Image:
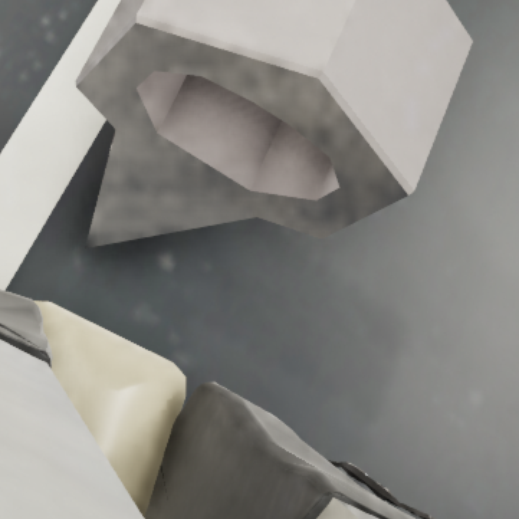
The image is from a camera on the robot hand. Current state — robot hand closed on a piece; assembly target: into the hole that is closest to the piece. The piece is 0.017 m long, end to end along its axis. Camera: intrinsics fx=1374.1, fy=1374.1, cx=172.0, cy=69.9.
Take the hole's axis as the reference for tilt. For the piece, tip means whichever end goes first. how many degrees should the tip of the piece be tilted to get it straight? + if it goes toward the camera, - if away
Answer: +2.0°

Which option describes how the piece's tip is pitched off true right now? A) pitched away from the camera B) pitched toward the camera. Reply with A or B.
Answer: A

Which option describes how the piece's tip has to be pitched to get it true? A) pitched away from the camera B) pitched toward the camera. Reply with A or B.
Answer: B

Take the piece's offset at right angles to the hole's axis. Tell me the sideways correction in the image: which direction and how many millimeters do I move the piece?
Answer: Right, 2.7 mm

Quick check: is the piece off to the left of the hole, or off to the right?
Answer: It's off to the left.

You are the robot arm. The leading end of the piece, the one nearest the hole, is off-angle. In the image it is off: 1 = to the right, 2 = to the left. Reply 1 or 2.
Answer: 2

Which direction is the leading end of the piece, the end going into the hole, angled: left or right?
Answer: left
